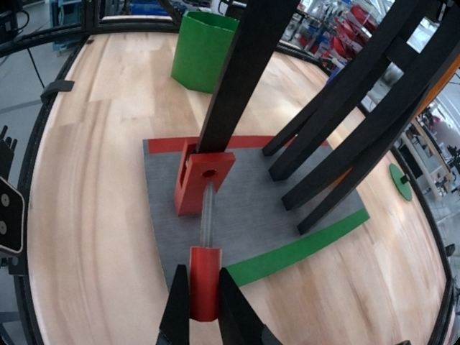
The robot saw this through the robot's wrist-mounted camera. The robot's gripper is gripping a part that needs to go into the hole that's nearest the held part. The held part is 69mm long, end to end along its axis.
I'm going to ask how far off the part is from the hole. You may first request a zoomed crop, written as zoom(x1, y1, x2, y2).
zoom(170, 140, 270, 240)
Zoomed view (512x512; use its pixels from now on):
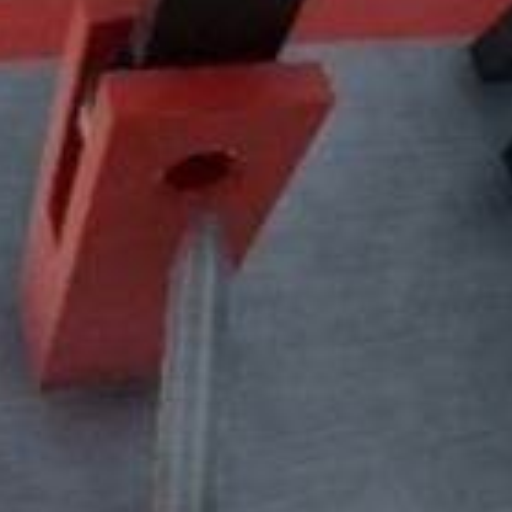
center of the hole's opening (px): (200, 178)
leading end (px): (205, 213)
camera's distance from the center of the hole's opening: 9.9 cm
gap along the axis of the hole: 3 mm
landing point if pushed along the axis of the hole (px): (198, 188)
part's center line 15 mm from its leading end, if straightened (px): (248, 350)
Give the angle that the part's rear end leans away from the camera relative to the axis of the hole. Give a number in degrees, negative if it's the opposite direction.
8
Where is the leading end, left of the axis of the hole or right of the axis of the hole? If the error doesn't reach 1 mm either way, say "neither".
neither
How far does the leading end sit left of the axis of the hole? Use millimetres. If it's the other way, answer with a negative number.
1
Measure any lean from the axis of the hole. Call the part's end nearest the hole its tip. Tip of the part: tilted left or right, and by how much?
Right by 21°
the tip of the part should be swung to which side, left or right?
left
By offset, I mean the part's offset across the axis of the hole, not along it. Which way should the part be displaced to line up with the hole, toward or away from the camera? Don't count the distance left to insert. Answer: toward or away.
toward
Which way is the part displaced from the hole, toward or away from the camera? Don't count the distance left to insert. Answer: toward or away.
away
